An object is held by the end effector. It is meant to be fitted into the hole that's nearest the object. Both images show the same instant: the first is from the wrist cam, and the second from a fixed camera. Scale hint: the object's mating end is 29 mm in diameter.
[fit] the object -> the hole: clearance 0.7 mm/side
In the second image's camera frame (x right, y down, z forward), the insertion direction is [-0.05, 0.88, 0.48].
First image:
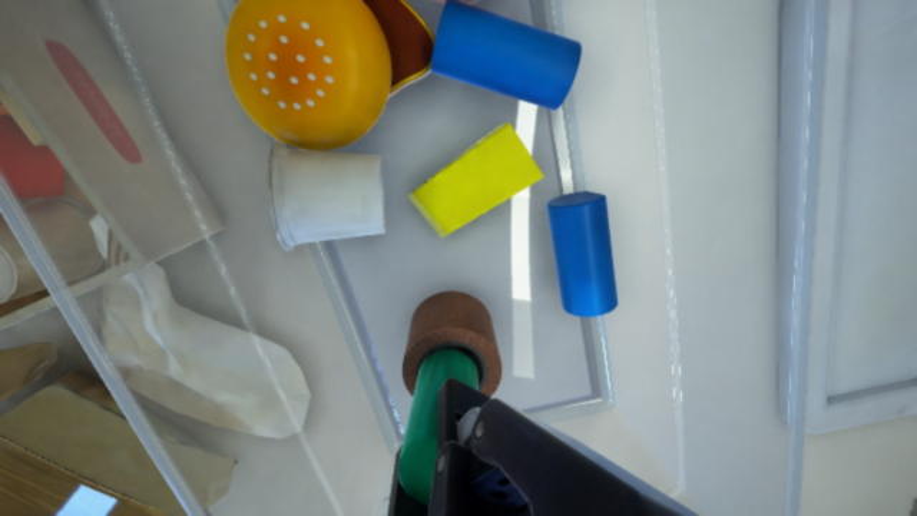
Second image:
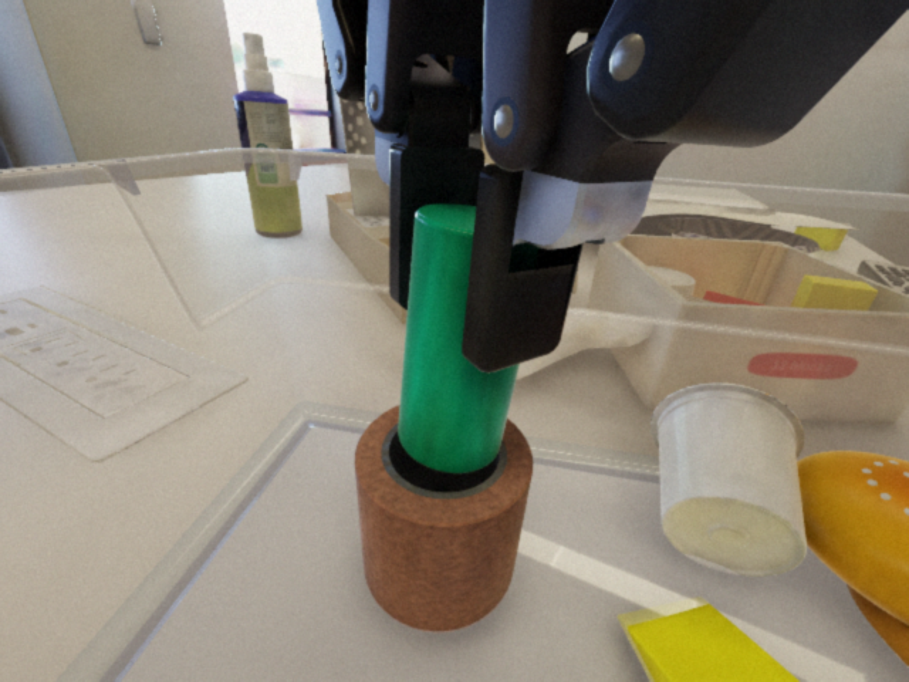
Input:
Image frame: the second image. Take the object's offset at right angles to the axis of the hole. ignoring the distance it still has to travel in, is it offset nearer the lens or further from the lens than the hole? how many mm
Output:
further from the lens, 2 mm

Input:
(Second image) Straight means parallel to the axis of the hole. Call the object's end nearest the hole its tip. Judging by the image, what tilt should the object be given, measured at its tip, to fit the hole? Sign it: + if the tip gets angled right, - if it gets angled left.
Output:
5.3°

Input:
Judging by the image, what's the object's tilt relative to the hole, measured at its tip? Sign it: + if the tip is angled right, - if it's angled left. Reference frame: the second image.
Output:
-5.3°

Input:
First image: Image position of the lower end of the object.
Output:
(448, 376)

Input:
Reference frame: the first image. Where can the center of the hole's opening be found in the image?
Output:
(452, 372)

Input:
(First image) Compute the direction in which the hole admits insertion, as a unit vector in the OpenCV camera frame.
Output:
[-0.03, -0.31, 0.95]

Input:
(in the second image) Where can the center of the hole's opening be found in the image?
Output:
(444, 448)

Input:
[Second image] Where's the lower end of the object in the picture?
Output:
(449, 436)

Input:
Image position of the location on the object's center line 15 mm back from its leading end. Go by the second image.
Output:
(456, 392)

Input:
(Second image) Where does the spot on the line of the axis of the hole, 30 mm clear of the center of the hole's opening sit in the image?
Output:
(449, 355)

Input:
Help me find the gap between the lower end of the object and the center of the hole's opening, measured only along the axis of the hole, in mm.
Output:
3

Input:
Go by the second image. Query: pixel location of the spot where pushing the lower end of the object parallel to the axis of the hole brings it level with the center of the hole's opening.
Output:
(448, 444)

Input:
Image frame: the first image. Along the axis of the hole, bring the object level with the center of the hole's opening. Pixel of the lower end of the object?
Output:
(448, 372)

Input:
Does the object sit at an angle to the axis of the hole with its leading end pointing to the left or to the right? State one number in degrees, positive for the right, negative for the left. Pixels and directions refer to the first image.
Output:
3.1

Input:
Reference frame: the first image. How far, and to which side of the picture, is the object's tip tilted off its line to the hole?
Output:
3.1° to the right
